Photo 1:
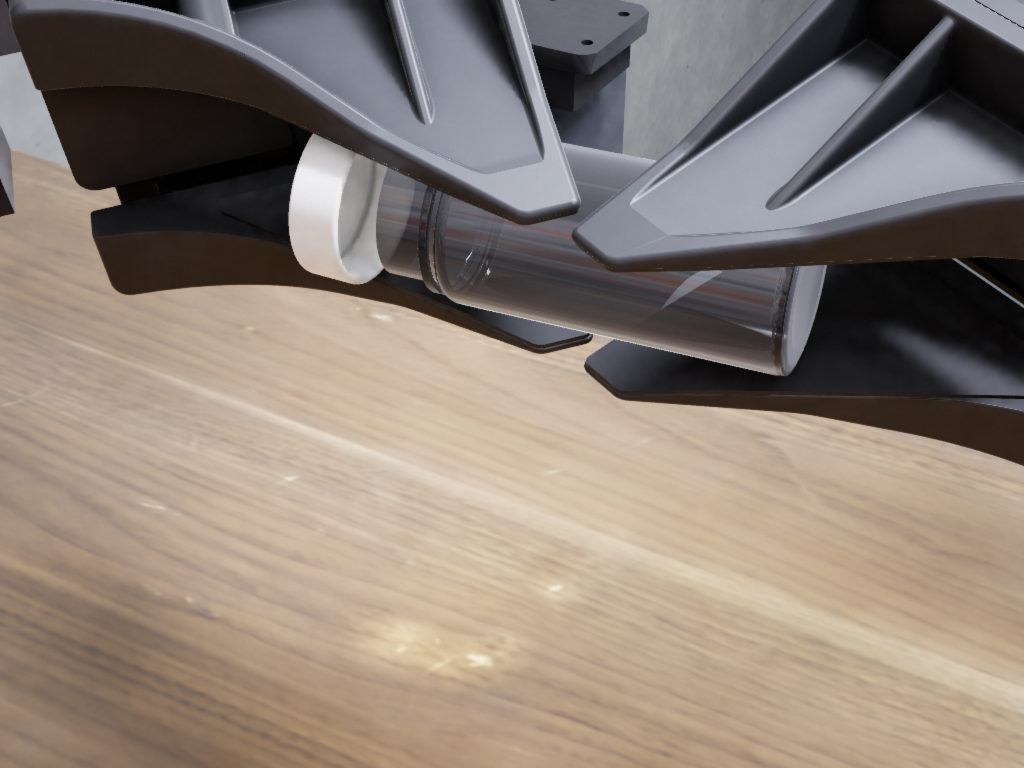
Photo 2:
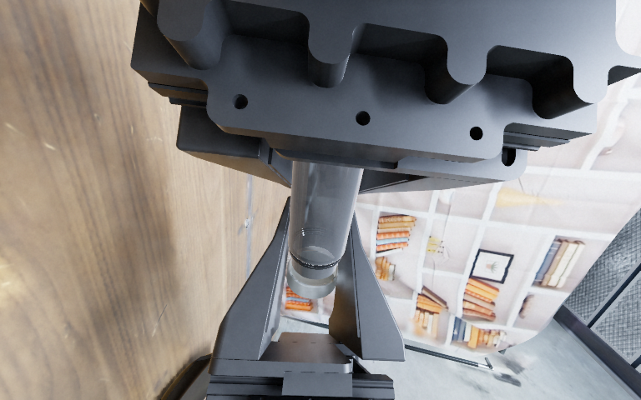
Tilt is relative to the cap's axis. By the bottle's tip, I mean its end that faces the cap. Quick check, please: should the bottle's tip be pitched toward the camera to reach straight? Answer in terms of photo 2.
Yes

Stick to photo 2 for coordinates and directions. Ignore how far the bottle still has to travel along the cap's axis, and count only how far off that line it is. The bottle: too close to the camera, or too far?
Too close

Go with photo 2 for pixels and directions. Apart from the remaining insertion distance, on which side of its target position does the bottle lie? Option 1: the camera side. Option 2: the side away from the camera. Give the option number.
1
